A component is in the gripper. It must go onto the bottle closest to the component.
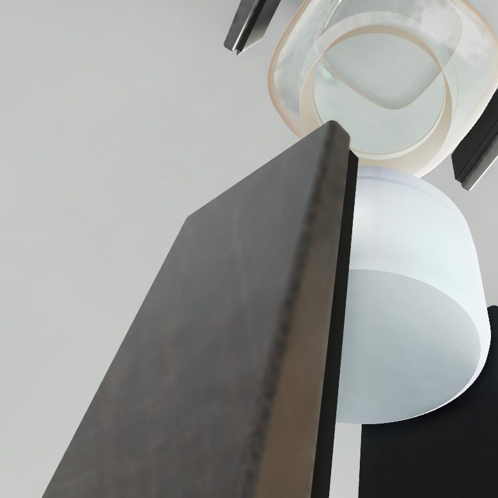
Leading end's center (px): [361, 257]
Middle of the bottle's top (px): [375, 112]
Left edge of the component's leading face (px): [250, 247]
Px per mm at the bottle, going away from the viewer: 4.6
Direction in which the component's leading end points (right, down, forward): [0.02, -0.61, 0.79]
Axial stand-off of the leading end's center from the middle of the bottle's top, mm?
Unclear when looking along the axis: probably 32 to 46 mm. A look from the side would help.
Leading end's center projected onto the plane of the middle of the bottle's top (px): [370, 186]
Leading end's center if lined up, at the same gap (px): [368, 160]
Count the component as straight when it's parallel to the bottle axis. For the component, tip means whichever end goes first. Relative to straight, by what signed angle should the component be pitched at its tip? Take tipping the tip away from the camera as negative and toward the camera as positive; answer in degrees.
-16°
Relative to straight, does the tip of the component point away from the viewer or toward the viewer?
toward
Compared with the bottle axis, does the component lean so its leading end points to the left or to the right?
Left
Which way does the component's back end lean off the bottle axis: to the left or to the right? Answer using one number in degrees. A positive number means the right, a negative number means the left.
+4
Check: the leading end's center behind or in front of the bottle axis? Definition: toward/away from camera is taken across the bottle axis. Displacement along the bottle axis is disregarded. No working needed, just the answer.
Behind
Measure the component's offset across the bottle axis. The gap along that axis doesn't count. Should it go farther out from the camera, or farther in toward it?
Farther in toward the camera, 17.0 mm.
